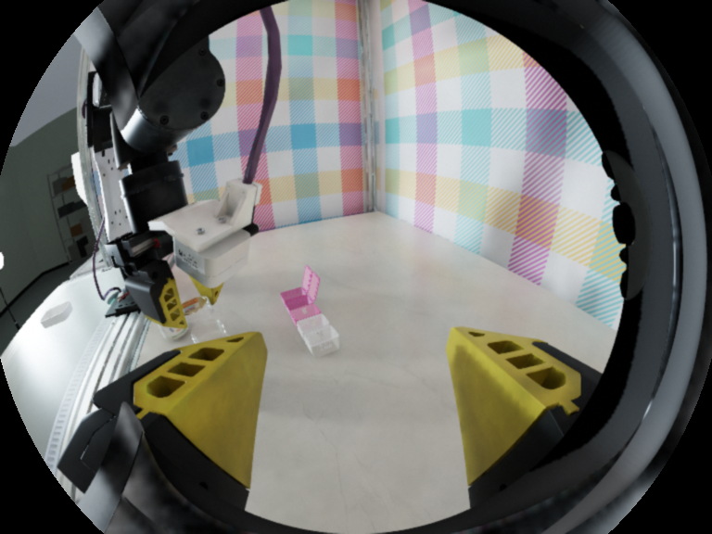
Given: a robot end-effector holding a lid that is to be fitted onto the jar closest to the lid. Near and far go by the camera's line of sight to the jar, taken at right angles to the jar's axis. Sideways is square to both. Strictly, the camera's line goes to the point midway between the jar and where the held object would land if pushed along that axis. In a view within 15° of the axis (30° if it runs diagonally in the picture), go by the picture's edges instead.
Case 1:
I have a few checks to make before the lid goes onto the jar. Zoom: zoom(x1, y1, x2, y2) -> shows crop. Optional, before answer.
zoom(140, 270, 240, 370)
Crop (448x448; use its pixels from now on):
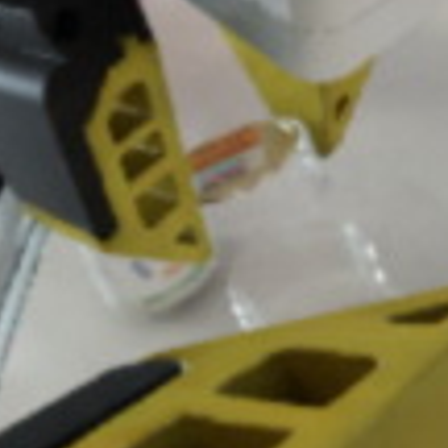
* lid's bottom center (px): (256, 215)
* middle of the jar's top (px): (295, 260)
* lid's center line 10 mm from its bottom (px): (238, 178)
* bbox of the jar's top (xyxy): [227, 214, 364, 311]
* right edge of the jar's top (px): (361, 230)
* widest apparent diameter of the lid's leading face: 160 px
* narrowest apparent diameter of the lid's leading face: 73 px
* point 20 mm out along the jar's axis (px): (263, 185)
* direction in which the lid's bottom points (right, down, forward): [0.13, 0.90, 0.42]
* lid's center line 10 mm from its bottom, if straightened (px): (241, 179)
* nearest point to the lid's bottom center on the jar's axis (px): (289, 247)
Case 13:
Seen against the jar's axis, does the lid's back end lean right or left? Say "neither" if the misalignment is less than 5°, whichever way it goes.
neither
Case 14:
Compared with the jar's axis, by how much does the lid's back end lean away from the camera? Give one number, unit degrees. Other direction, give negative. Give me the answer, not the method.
5
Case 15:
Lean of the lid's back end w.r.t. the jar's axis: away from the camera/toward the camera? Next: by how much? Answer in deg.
away, 5°
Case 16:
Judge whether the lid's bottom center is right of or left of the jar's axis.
left
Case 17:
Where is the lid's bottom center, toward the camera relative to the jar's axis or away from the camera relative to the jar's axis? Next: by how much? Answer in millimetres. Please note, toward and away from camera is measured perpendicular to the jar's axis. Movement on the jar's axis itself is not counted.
away, 18 mm
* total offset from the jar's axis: 19 mm
